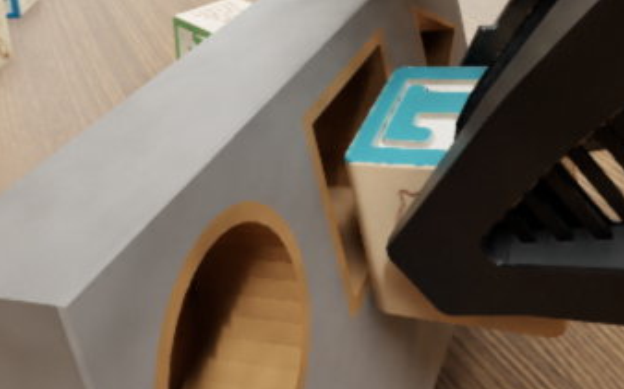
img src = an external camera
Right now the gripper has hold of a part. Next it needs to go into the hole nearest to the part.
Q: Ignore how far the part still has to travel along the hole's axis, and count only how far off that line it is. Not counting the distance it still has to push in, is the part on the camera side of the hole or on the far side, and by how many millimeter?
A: On the far side, 2.2 mm.
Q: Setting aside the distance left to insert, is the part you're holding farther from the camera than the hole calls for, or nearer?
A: Farther
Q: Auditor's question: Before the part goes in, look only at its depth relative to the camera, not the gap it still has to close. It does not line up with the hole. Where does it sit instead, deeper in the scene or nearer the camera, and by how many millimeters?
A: Deeper in the scene, 2.2 mm
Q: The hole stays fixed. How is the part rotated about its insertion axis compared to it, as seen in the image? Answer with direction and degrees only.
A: counterclockwise 5 degrees
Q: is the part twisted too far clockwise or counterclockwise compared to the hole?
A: counterclockwise
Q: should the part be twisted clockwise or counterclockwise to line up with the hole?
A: clockwise
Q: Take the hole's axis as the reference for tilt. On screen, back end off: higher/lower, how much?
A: Lower, 2°
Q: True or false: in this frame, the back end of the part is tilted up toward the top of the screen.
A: False
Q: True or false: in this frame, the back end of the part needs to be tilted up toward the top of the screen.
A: True
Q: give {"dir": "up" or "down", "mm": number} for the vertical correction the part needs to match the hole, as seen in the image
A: {"dir": "up", "mm": 3.5}
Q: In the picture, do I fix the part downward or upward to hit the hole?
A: Fix it upward in the picture.
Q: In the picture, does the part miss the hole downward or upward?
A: It misses downward in the picture.
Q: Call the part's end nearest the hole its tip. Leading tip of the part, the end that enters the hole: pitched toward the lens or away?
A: Toward the lens
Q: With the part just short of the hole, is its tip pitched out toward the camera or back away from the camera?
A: Out toward the camera
